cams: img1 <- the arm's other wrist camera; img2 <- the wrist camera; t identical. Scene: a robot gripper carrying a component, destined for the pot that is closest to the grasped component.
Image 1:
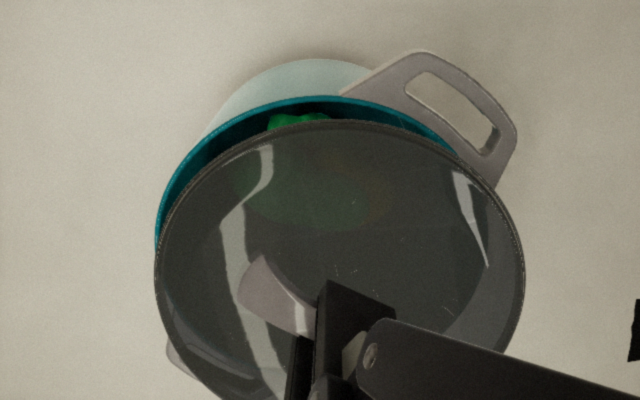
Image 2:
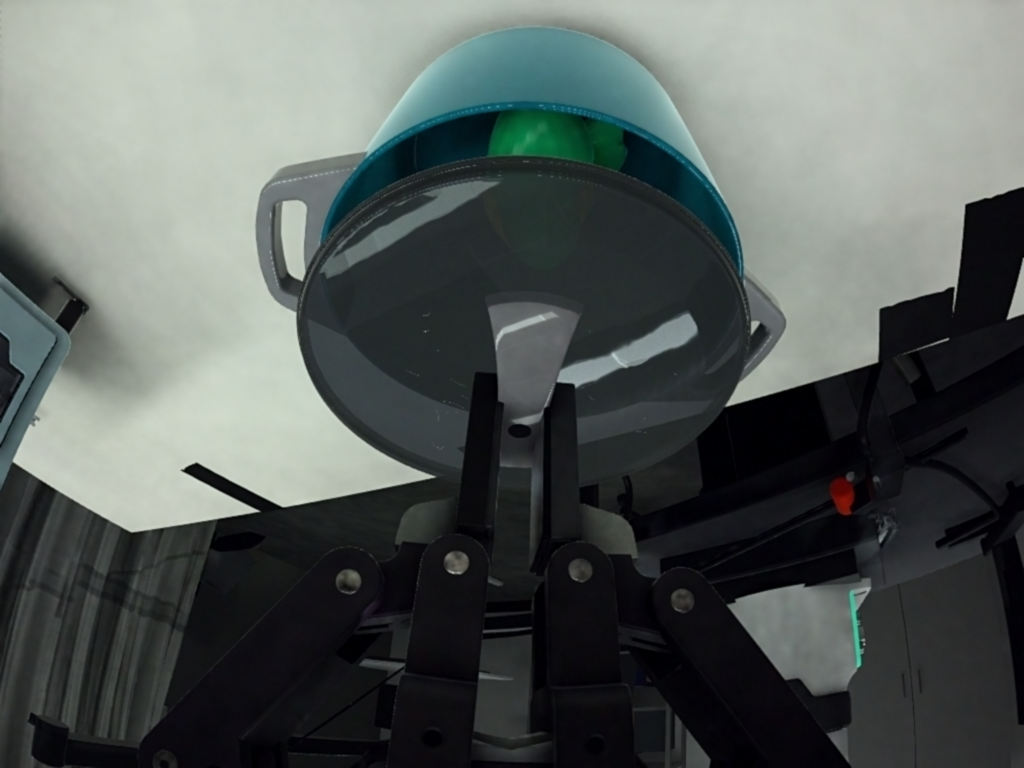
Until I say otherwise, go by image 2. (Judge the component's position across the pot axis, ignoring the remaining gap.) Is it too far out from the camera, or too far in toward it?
Too far out from the camera, 4.7 mm.
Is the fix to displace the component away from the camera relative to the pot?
No
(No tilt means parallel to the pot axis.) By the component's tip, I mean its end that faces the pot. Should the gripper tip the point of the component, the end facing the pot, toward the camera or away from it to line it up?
Toward the camera
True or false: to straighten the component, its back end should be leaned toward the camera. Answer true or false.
false
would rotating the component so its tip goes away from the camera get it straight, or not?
no
